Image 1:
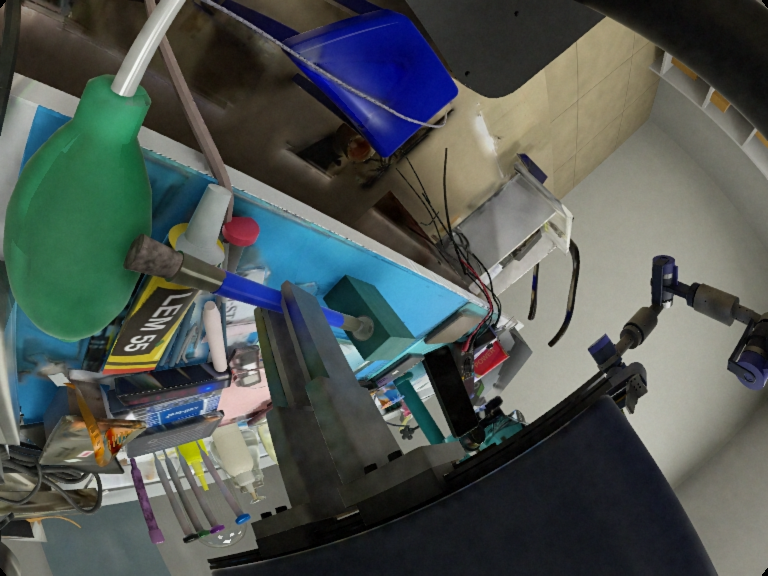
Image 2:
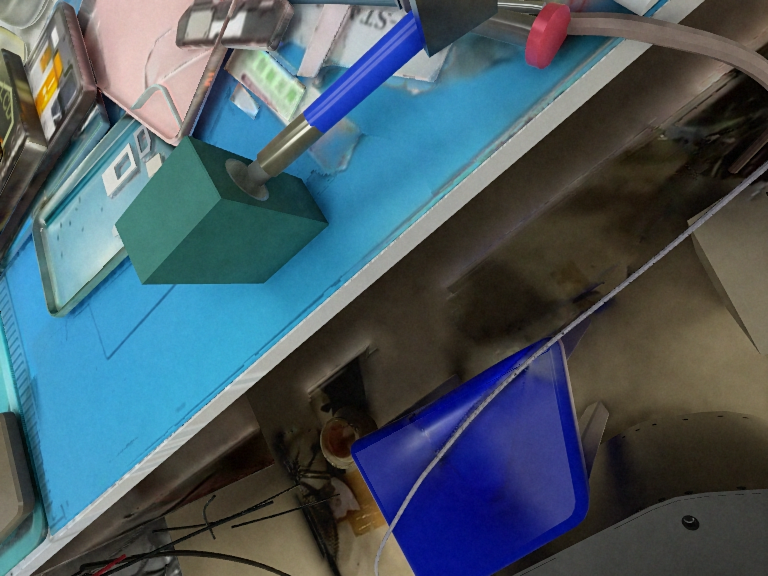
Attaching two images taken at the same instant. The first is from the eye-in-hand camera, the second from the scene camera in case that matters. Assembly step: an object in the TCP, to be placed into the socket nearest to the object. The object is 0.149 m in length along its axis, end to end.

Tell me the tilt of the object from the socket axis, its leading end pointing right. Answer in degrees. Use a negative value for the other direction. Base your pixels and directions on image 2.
-4
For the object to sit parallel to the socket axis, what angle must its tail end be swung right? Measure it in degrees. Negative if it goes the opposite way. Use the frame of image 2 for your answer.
-4
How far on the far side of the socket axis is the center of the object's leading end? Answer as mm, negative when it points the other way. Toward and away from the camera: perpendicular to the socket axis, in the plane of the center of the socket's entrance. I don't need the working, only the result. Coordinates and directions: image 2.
2.1
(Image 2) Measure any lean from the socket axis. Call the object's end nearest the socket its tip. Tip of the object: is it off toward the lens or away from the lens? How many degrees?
Away from the lens, 5°
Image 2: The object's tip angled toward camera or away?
away
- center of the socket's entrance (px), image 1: [362, 328]
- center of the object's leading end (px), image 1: [358, 326]
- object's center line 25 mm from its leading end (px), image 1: [339, 320]
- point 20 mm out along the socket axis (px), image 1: [344, 325]
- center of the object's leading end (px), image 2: [255, 175]
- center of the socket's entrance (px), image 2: [247, 179]
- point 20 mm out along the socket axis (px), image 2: [288, 136]
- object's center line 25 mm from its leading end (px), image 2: [309, 127]
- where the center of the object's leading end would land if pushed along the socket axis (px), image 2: [251, 179]
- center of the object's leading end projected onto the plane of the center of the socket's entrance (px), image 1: [359, 326]
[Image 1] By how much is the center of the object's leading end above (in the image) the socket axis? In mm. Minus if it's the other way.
0.9
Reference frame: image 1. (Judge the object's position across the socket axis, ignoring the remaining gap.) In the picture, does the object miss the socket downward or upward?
It misses upward in the picture.
